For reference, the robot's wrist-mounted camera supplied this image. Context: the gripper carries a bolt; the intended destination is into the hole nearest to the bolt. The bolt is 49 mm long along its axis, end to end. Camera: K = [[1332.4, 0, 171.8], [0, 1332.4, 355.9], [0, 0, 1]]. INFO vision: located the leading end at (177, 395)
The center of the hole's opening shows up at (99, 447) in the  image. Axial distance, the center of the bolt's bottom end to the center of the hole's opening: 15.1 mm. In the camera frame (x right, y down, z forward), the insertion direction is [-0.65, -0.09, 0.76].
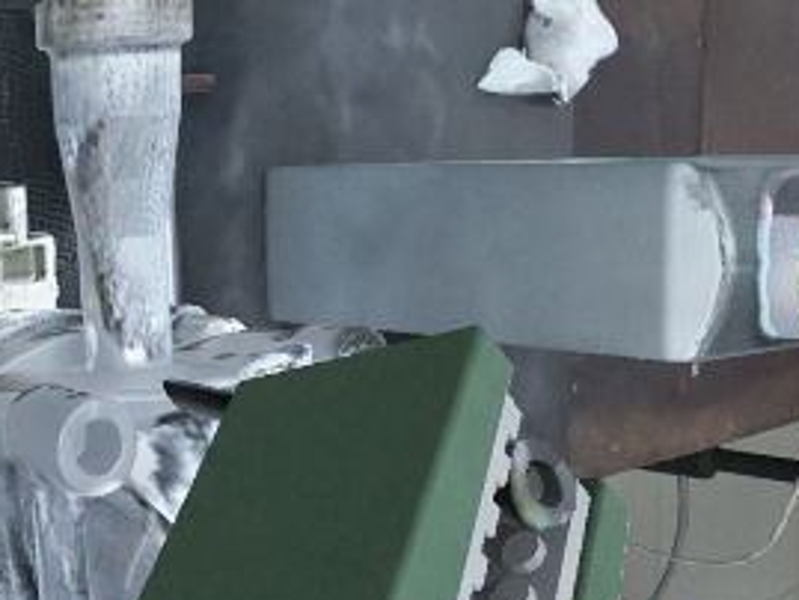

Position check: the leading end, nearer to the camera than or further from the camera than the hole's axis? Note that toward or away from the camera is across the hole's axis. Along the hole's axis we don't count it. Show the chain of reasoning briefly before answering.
Leading end at (177, 395), hole at (99, 447)
Gap along the axis ≈ 15.1 mm
Pushed straight in, it lands at (90, 380)
Its miss has a component of 23.2 px nearer to the camera
Scale that way ≈ 6.95 px/mm
Offset = 23.2 / 6.95 = 3.3 mm
=> Nearer
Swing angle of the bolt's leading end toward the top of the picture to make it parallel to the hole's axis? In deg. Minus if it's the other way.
-2
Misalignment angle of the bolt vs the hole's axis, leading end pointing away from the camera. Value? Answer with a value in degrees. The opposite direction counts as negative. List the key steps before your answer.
If it were straight, the bolt would be seen about 41° from end-on
It's seen about 34° from end-on
Its back end leans 41 - 34 = 7° nearer to the camera, so its leading end points further from the camera
=> 7
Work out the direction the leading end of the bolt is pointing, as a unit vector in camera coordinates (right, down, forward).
[-0.55, -0.11, 0.83]
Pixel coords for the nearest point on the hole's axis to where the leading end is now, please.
(186, 468)
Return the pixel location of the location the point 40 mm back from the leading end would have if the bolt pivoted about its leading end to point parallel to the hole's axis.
(497, 452)
